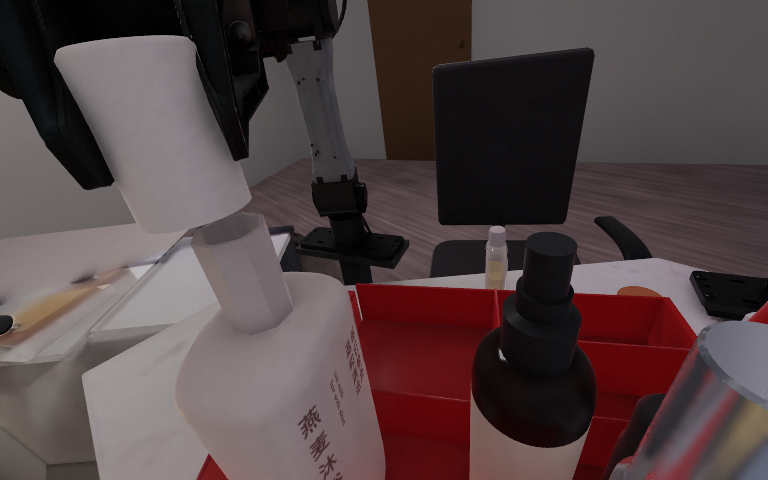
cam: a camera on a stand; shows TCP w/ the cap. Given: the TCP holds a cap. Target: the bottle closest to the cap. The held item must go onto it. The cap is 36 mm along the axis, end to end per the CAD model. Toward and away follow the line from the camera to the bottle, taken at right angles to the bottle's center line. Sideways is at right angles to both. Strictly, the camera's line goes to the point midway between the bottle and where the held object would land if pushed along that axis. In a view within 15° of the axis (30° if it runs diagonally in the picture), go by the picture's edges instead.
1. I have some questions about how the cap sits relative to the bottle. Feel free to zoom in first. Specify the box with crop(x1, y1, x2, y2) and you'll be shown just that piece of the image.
crop(50, 40, 380, 370)
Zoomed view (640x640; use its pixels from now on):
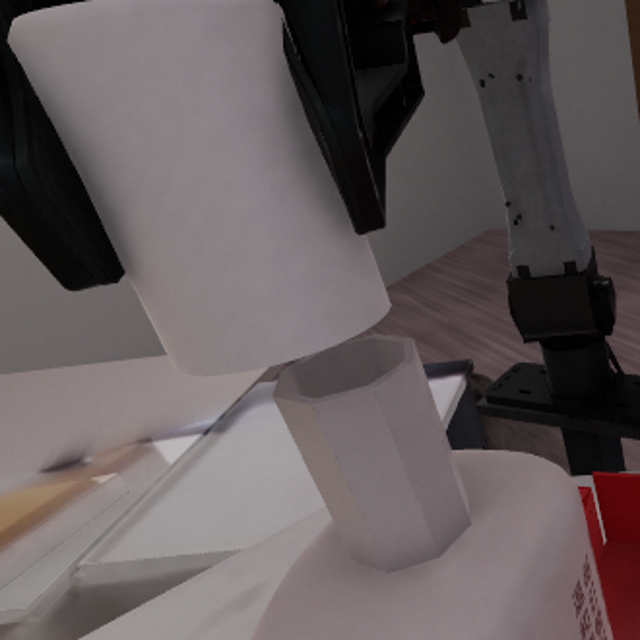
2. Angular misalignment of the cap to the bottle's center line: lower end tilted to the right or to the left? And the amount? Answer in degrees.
left, 0.9°
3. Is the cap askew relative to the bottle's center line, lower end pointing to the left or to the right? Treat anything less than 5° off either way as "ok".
ok
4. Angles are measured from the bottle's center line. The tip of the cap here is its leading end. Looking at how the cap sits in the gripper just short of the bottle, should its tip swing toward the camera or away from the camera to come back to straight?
Its tip should swing 3.5° away from the camera.
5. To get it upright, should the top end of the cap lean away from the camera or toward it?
toward
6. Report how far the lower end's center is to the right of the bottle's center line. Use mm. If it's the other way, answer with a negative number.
-5
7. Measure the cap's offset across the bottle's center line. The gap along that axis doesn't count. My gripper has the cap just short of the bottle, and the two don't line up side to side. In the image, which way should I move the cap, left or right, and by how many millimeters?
Right, 5 mm
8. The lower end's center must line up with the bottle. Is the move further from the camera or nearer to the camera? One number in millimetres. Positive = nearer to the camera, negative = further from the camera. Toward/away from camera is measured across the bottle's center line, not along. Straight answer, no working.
-6
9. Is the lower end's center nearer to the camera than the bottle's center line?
yes
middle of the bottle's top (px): [346, 366]
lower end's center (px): [288, 329]
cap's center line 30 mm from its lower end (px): [179, 75]
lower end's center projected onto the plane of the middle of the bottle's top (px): [316, 393]
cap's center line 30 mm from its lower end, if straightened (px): [174, 75]
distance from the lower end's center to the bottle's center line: 7 mm
